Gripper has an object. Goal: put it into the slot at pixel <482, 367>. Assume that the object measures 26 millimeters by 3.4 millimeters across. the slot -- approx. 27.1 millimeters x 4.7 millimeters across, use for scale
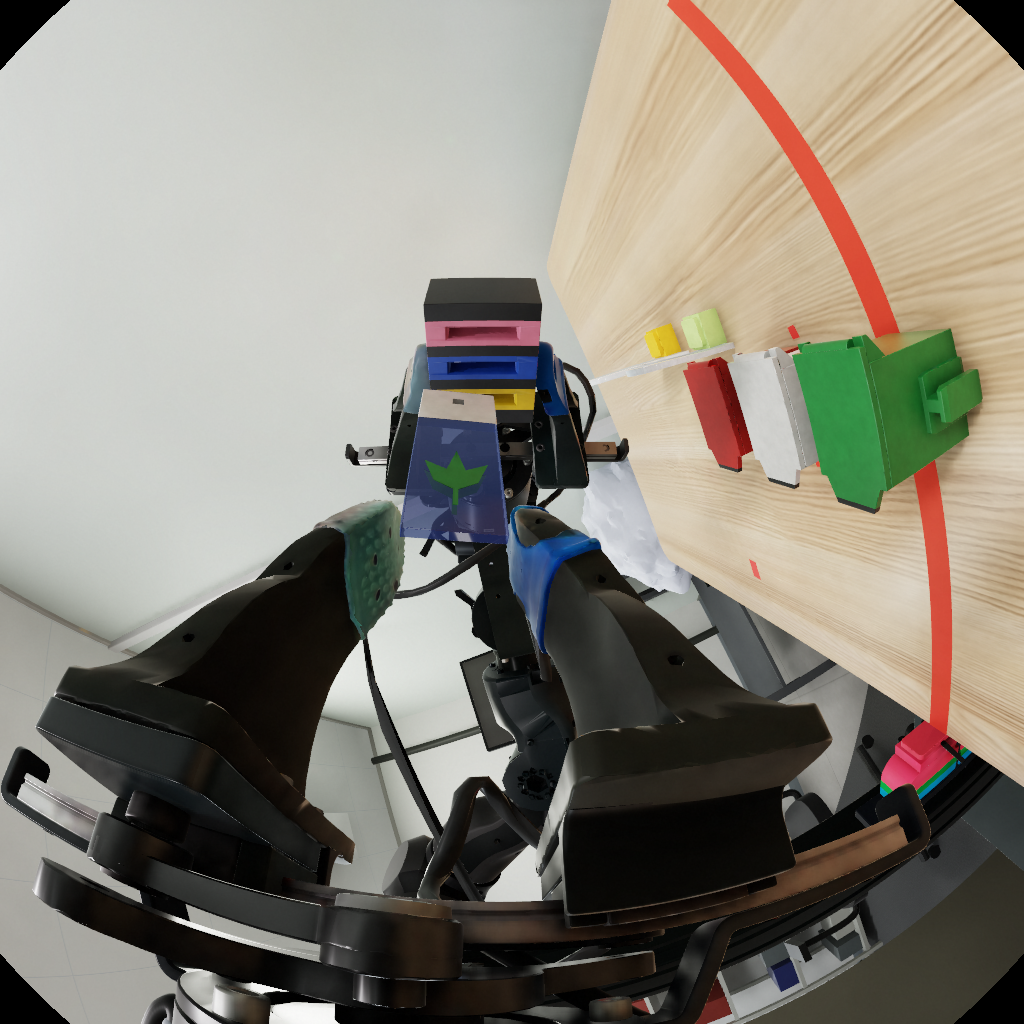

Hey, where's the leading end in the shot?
[458, 395]
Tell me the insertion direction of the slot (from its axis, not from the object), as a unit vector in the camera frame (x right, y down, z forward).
[-0.04, -0.76, 0.64]
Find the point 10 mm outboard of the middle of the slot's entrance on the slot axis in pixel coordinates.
[482, 381]
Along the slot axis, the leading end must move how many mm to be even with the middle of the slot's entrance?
20.6 mm
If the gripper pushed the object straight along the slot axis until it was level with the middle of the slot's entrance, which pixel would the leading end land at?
[460, 366]
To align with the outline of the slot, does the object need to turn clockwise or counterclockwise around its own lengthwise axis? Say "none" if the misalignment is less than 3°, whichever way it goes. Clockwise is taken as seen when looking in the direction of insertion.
Counterclockwise
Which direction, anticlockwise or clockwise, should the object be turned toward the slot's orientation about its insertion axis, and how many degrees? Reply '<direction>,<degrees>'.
anticlockwise,8
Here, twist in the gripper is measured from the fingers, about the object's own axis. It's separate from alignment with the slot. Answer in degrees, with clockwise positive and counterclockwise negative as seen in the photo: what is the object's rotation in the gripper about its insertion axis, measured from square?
+8°
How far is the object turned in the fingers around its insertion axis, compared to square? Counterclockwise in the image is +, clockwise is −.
-8°
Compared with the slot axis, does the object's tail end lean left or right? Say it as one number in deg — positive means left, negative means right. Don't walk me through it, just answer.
-1
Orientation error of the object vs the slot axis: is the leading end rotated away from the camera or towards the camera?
Away
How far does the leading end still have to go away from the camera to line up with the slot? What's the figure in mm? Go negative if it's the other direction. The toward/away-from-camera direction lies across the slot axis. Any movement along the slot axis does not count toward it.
0.1
